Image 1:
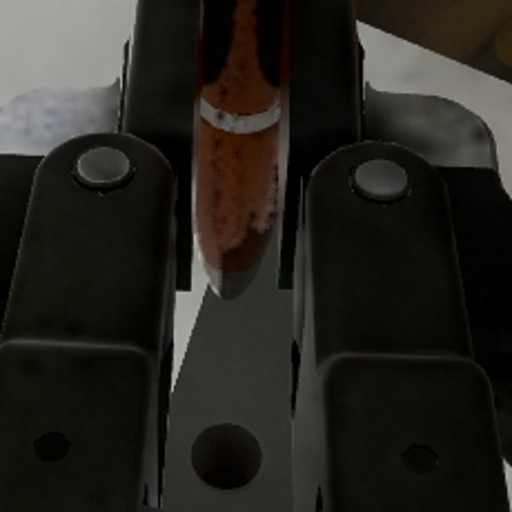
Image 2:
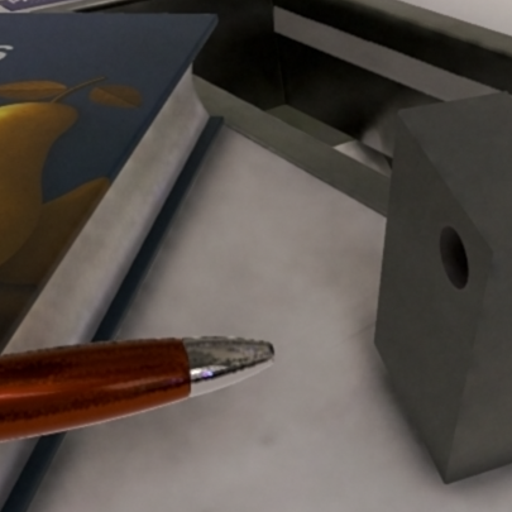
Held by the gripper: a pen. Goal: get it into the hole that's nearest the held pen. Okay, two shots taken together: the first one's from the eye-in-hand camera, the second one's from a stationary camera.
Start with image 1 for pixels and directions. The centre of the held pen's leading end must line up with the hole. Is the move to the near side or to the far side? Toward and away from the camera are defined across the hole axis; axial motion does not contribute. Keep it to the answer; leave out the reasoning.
near side

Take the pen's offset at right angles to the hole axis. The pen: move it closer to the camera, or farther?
Closer

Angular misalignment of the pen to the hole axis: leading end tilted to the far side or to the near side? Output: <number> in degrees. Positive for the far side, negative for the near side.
6.2

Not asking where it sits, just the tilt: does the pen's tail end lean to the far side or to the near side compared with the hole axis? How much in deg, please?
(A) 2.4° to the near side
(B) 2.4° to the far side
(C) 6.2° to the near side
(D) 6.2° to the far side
C

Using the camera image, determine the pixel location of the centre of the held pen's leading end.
[228, 290]

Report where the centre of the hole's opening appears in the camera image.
[226, 456]

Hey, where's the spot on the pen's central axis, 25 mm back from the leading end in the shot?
[234, 207]

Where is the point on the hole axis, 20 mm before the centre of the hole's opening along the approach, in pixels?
[231, 397]

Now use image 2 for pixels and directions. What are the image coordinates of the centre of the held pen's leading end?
[272, 352]

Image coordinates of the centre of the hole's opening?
[453, 257]

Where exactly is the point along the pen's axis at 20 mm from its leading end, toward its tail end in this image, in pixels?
[154, 372]

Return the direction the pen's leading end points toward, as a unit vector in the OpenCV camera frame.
[0.92, -0.10, 0.38]

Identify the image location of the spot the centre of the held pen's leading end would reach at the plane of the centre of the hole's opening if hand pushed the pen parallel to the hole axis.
[455, 305]

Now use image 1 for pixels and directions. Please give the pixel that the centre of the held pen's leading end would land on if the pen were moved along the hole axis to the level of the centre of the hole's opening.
[219, 402]
